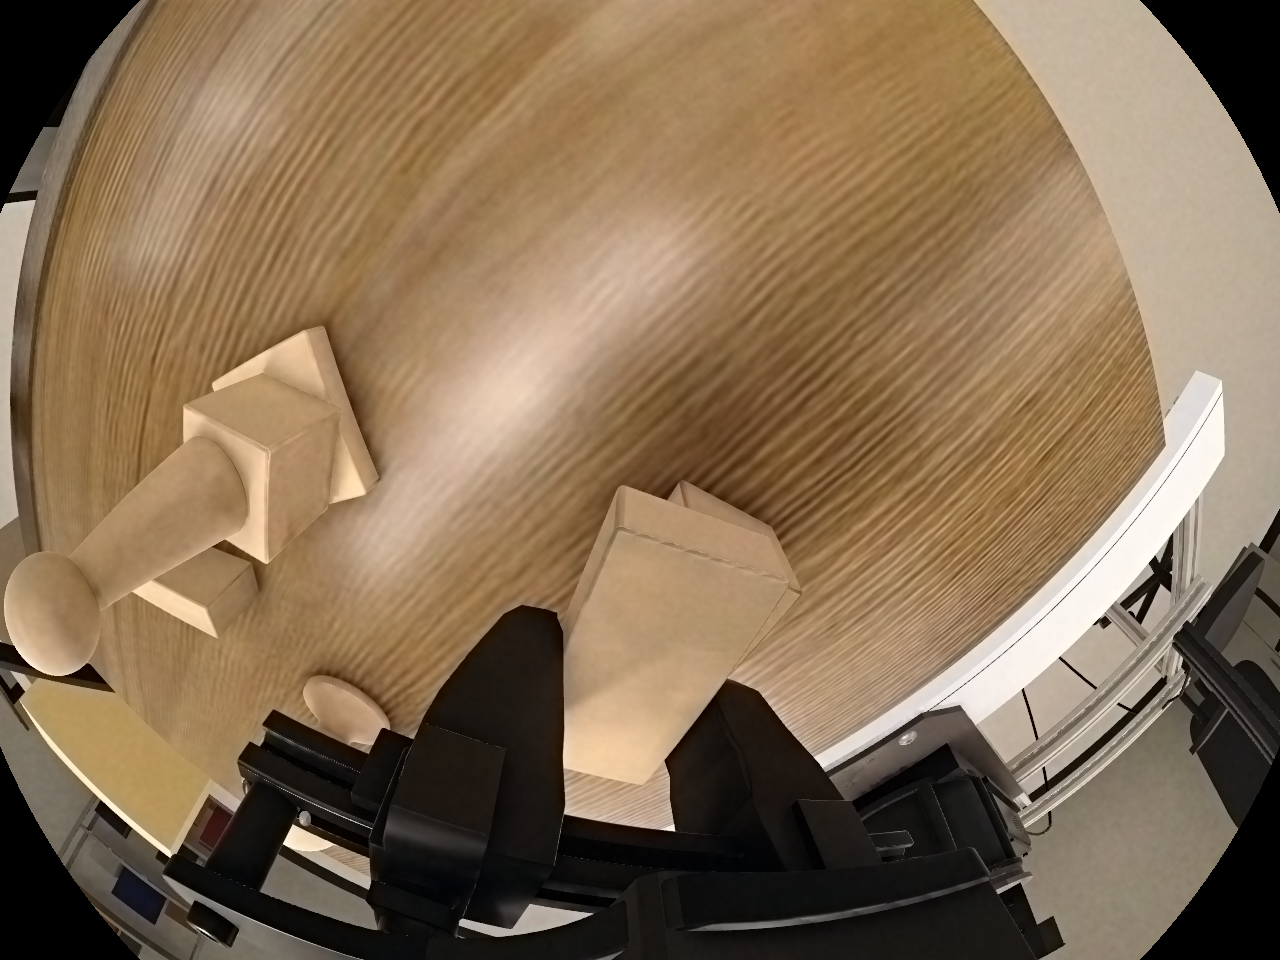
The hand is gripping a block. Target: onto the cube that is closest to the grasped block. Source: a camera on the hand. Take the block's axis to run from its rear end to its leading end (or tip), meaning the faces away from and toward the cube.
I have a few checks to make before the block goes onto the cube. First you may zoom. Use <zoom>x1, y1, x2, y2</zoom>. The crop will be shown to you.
<zoom>320, 360, 840, 880</zoom>
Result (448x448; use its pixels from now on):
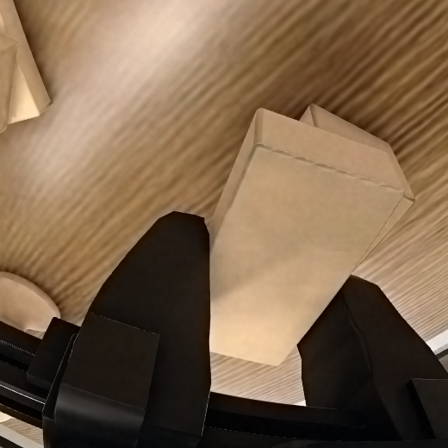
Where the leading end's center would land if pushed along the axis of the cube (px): x=270, y=211
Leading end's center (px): x=269, y=240
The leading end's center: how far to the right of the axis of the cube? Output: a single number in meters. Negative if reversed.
-0.0171
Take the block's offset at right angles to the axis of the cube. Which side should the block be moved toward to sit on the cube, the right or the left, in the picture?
right
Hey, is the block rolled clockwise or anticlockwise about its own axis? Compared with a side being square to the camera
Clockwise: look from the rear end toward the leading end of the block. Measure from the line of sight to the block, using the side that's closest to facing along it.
Clockwise
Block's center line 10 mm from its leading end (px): x=270, y=272
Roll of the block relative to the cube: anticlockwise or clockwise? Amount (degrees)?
7 deg anticlockwise
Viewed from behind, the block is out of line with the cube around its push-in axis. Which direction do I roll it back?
Clockwise
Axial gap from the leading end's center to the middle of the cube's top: 0.0104 m
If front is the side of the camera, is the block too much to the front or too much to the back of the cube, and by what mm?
Too much to the front, 6.3 mm.
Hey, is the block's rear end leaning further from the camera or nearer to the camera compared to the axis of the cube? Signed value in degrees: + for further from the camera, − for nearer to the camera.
-1
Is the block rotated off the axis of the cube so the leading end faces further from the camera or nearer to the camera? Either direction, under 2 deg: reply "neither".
neither
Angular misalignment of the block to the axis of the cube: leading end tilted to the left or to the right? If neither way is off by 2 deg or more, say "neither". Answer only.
neither
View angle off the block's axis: 42 deg
